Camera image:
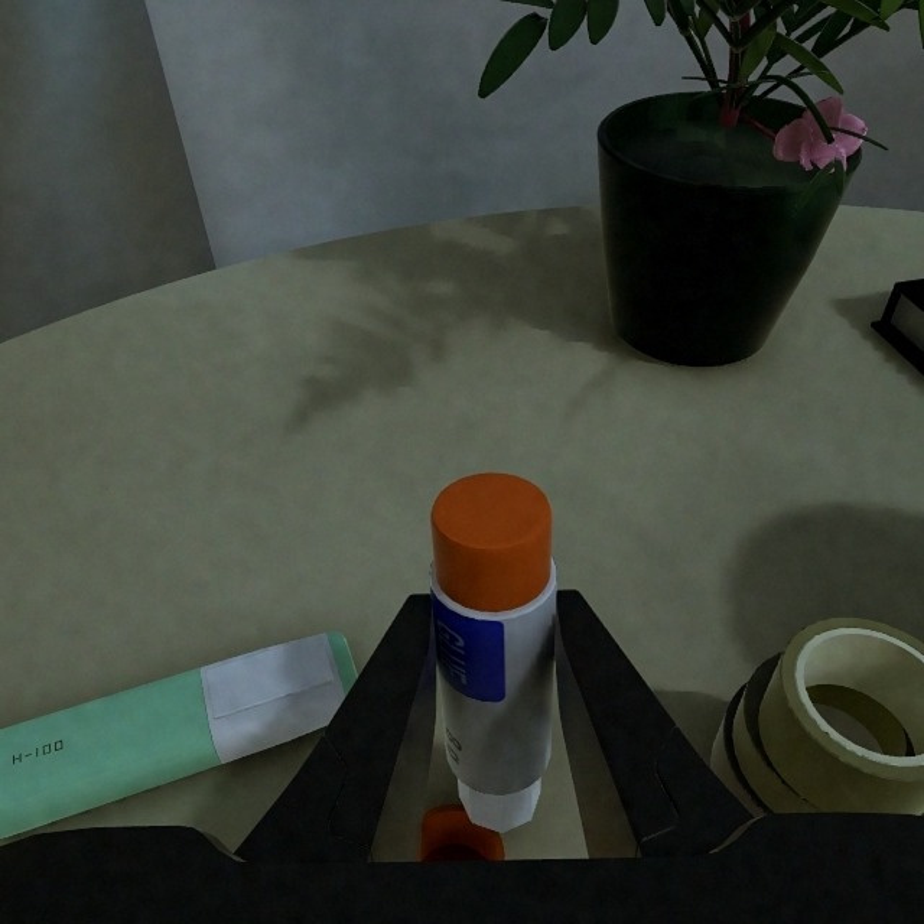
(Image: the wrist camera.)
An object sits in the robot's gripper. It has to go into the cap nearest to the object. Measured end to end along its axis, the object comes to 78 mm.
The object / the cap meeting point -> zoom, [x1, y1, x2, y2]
[240, 474, 690, 924]
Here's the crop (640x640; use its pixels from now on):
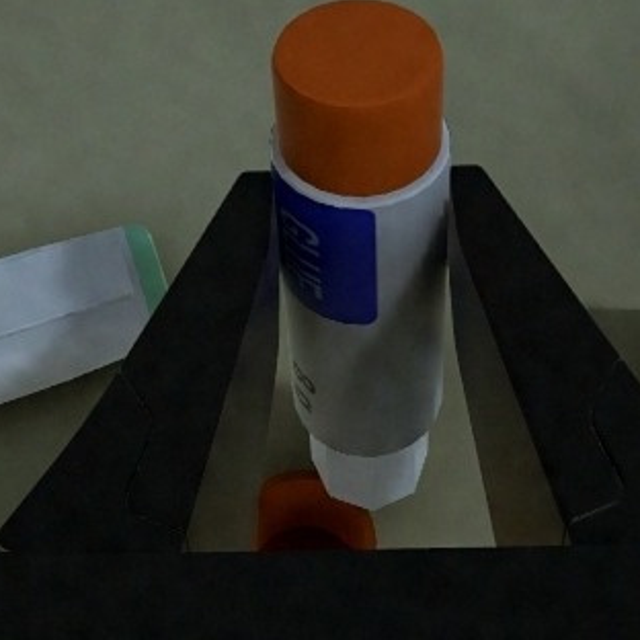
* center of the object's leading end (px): (369, 454)
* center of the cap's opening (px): (302, 542)
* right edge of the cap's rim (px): (366, 542)
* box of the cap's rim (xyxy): [238, 478, 366, 611]
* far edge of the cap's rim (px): (303, 478)
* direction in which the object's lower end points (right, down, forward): [0.04, 0.80, 0.60]
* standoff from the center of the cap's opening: 5.8 mm
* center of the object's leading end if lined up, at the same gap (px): (301, 525)
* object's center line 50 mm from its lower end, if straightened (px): (377, 259)
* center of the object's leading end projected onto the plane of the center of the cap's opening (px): (368, 472)
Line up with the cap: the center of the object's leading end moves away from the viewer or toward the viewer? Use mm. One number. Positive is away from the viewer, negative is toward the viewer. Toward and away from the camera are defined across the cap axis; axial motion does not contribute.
-10.2
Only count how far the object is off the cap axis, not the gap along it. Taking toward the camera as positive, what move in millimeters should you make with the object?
10.2 mm
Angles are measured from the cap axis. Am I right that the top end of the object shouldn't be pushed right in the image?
No
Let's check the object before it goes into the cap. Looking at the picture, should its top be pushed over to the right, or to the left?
Right
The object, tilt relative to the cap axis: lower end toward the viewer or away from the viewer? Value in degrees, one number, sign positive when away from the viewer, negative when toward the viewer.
-6
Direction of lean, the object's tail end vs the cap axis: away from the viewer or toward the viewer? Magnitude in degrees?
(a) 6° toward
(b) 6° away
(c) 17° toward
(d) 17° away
b
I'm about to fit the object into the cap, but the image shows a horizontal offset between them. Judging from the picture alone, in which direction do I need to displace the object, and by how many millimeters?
Left, 9.8 mm.
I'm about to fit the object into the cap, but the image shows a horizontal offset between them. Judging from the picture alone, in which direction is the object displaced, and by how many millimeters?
Right, 9.8 mm.
